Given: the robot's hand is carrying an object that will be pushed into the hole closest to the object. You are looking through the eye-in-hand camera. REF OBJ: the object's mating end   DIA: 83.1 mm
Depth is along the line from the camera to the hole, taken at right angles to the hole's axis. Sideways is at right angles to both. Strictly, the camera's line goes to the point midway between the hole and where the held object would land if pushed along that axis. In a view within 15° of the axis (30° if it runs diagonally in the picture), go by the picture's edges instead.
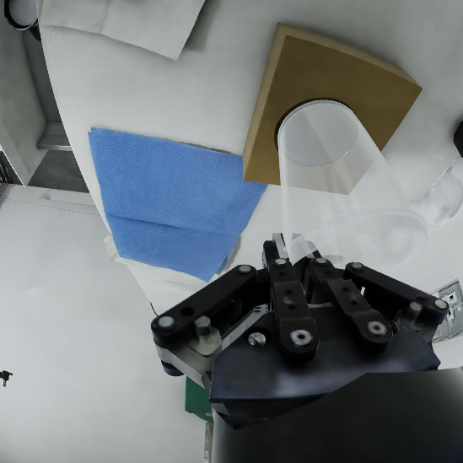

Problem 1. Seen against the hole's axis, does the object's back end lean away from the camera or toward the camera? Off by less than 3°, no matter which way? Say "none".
none
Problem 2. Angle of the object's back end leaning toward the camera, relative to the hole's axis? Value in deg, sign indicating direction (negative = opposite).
0
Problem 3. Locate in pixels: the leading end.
(319, 135)
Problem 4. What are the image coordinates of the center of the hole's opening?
(318, 135)
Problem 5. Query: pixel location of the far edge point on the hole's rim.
(327, 164)
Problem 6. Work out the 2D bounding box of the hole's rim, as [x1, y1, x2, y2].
[273, 97, 359, 166]
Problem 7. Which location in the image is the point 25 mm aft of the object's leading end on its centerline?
(325, 153)
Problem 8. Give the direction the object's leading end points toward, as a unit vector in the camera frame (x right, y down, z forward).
[0.00, -0.80, 0.60]
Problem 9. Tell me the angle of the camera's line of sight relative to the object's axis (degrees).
41°
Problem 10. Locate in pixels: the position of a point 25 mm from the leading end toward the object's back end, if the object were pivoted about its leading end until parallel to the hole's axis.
(325, 153)
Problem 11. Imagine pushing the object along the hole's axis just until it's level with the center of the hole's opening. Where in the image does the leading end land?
(318, 134)
